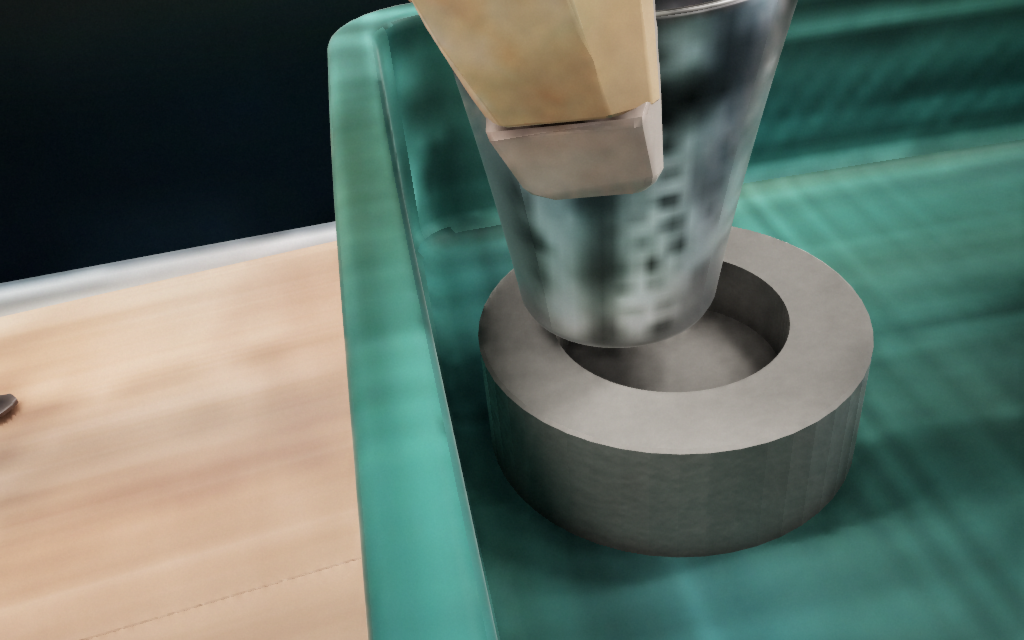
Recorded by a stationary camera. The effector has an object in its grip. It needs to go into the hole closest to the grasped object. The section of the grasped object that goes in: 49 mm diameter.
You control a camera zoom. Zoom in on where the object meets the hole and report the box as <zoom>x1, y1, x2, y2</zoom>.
<zoom>270, 50, 860, 640</zoom>
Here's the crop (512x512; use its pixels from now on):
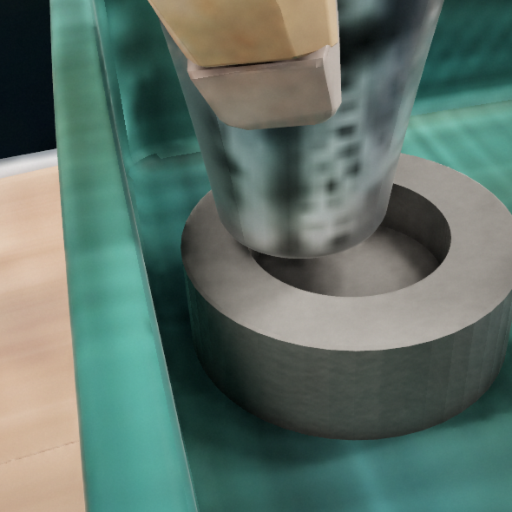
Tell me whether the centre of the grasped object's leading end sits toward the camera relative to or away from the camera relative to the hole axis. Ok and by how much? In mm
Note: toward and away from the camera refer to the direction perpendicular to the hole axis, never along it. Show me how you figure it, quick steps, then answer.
Bottom at (301, 211), hole at (346, 230)
Gap along the axis ≈ 4.6 mm
Pushed straight in, it lands at (301, 224)
Its miss has a component of 5.9 px away from the camera
Scale that way ≈ 2.16 px/mm
Offset = 5.9 / 2.16 = 2.7 mm
Answer: away, 2.7 mm
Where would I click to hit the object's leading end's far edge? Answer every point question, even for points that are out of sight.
(303, 167)
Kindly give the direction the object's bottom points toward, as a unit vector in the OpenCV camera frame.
[0.08, 0.80, 0.60]
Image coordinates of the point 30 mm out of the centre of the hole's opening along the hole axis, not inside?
(348, 132)
